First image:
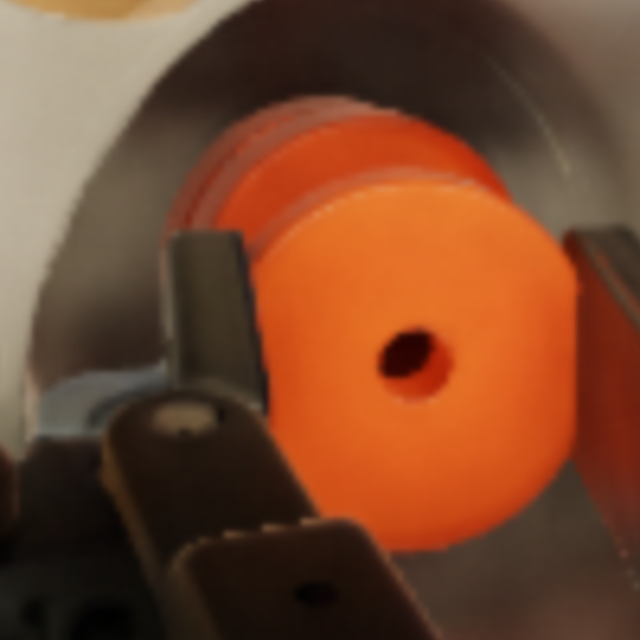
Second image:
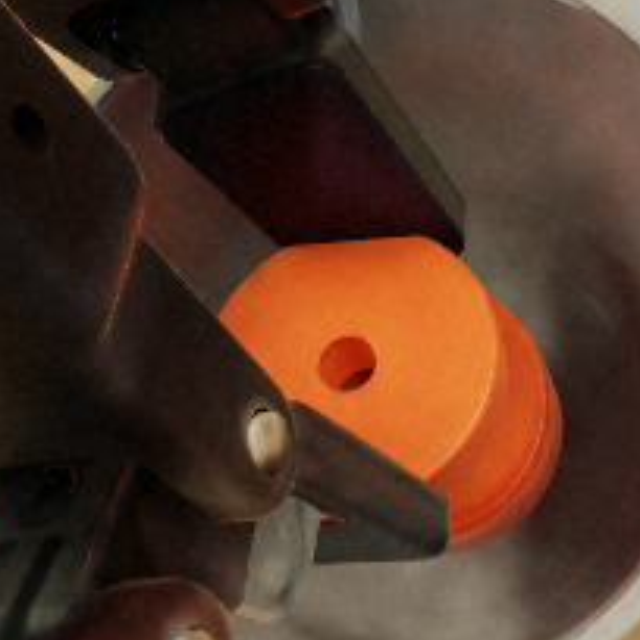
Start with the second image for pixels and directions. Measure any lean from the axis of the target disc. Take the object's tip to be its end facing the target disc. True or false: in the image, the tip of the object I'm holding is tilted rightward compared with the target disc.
False
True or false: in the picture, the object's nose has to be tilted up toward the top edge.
True
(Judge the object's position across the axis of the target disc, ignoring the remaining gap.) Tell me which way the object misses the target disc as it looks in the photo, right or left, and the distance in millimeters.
Left, 4 millimeters
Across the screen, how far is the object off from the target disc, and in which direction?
4 mm to the left
